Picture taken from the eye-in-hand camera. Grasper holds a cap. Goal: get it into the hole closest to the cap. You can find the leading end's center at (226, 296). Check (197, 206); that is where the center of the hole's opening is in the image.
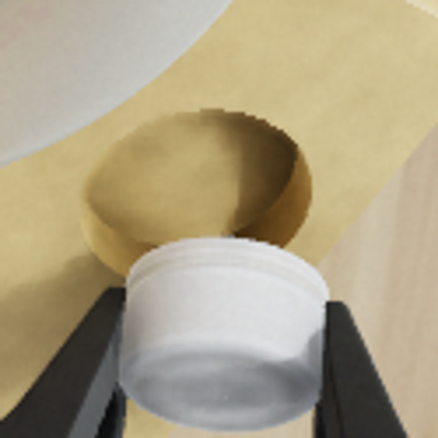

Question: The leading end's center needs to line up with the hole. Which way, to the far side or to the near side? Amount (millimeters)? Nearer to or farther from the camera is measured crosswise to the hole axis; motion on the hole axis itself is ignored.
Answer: near side, 12 mm

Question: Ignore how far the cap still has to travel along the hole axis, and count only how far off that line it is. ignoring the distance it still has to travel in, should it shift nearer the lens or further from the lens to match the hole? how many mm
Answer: nearer the lens, 12 mm

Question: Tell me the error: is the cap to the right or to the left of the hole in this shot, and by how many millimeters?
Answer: To the right, 1 millimeter

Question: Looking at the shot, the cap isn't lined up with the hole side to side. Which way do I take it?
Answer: Left

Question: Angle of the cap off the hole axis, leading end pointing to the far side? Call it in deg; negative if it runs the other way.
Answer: -8

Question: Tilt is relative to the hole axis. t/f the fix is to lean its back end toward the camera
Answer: true

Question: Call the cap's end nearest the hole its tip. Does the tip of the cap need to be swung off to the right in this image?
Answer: No.

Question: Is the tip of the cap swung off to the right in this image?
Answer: Yes.

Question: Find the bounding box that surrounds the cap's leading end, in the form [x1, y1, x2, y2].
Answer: [125, 236, 328, 346]

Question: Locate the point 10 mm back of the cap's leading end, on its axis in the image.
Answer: (221, 355)

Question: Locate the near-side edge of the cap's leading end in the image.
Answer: (209, 236)

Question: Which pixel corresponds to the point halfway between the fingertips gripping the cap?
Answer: (225, 319)

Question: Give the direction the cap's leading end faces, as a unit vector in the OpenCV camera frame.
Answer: [0.06, -0.75, 0.66]

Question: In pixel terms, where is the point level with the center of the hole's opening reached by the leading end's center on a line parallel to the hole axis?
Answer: (218, 262)

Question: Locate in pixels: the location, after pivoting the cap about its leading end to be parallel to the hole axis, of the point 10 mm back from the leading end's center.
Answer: (239, 347)
